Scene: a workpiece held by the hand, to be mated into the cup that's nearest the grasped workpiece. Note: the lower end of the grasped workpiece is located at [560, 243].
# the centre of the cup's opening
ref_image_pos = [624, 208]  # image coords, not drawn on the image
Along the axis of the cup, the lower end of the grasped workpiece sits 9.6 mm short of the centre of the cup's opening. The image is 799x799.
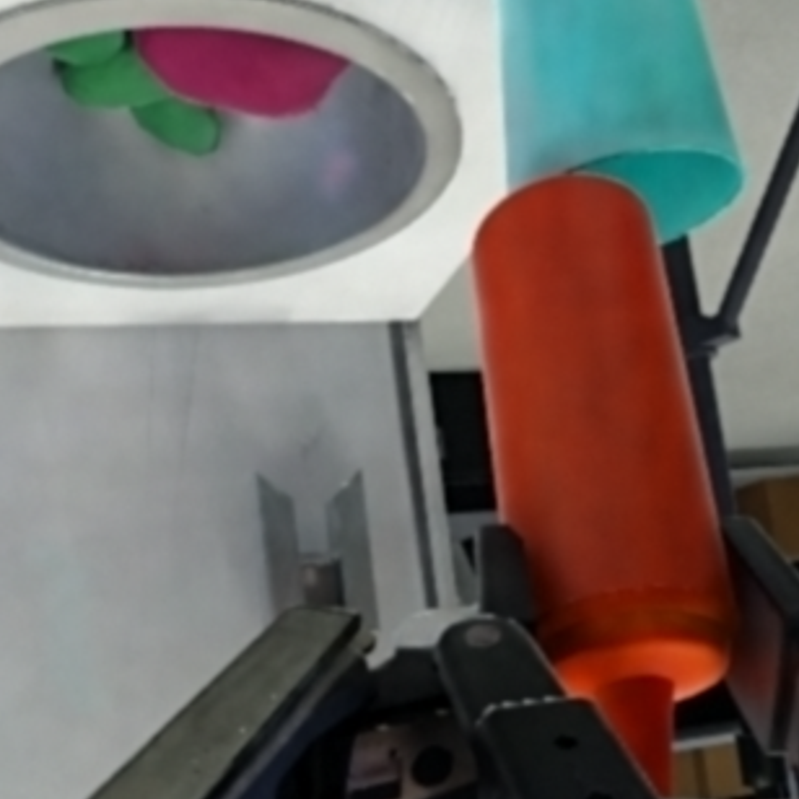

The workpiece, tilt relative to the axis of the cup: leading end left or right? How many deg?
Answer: left, 1.1 deg
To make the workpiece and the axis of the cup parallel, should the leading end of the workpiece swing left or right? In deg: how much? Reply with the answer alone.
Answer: right, 1.1 deg
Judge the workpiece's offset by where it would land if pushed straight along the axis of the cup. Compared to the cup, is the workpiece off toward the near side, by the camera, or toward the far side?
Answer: Toward the near side, 13.1 mm.
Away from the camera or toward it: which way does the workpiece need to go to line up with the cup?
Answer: away
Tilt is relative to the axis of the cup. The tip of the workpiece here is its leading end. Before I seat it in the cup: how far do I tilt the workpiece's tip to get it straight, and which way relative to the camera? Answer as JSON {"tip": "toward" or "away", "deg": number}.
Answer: {"tip": "toward", "deg": 22.6}
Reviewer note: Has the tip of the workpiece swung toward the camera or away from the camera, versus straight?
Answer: The tip has swung 22.6° away from the camera.
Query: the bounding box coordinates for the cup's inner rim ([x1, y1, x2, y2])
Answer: [513, 150, 740, 256]
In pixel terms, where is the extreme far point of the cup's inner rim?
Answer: [627, 251]
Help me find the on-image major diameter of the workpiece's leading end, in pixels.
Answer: 186 px
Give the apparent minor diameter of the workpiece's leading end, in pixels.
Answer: 132 px
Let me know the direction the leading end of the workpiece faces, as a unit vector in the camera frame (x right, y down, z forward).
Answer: [-0.04, -0.88, 0.48]
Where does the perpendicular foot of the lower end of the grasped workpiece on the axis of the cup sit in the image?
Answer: [631, 253]
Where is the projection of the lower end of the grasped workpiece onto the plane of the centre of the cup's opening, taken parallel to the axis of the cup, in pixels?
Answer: [553, 196]
